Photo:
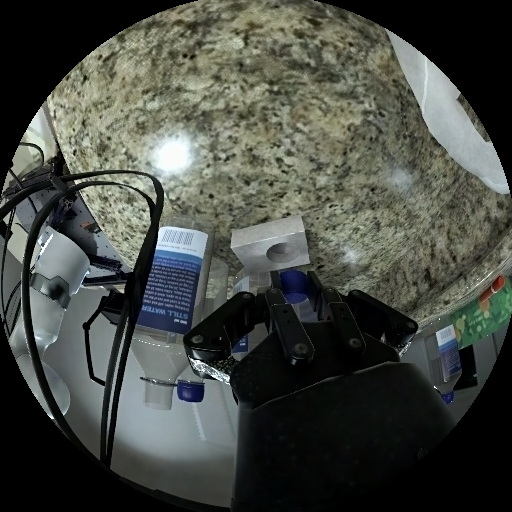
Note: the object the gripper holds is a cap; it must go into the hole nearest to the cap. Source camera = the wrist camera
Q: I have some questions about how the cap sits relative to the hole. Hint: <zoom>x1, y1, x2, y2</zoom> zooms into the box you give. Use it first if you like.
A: <zoom>230, 210, 330, 310</zoom>
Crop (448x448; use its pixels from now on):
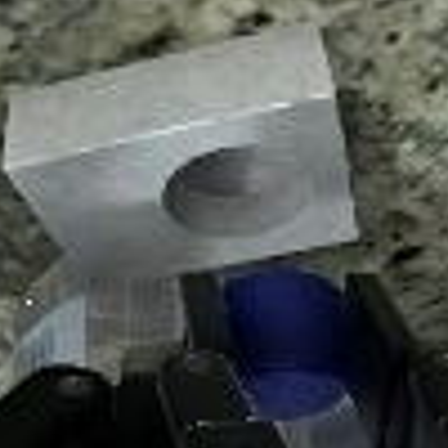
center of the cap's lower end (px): [274, 304]
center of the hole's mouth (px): [238, 195]
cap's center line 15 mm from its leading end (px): [279, 367]
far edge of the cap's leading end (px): [276, 337]
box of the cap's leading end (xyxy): [203, 265, 344, 337]
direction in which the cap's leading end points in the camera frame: [0.03, -0.80, 0.61]
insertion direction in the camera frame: [0.00, -0.80, 0.60]
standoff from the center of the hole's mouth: 32.8 mm
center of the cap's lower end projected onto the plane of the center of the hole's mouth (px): [258, 182]
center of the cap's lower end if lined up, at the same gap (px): [251, 315]
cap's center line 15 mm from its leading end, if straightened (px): [281, 367]
